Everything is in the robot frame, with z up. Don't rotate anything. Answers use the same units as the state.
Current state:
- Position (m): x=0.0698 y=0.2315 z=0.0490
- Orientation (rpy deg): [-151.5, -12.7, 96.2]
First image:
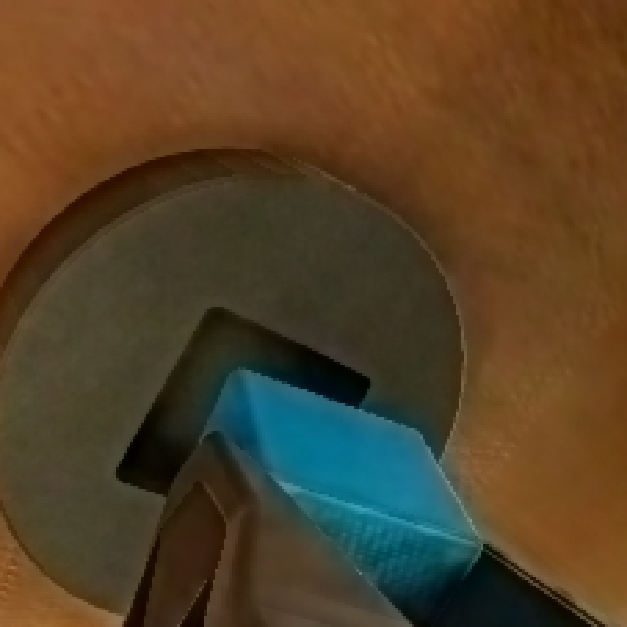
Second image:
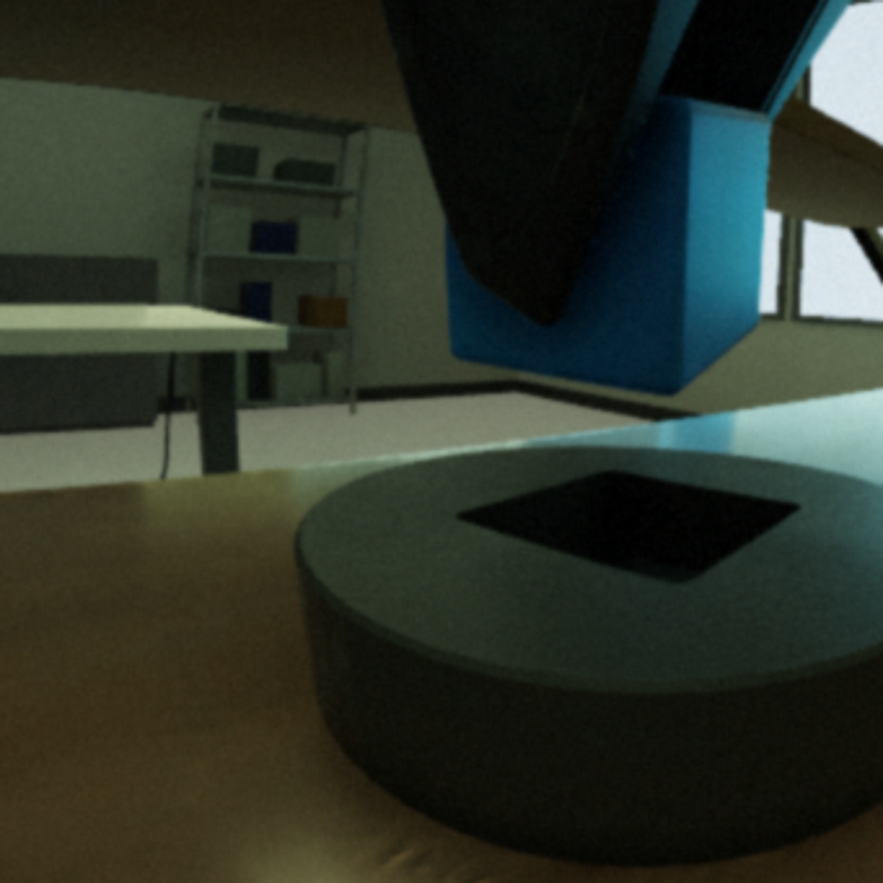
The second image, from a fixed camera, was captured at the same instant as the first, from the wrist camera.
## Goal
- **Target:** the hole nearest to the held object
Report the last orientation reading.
[-151.5, -12.7, 96.2]
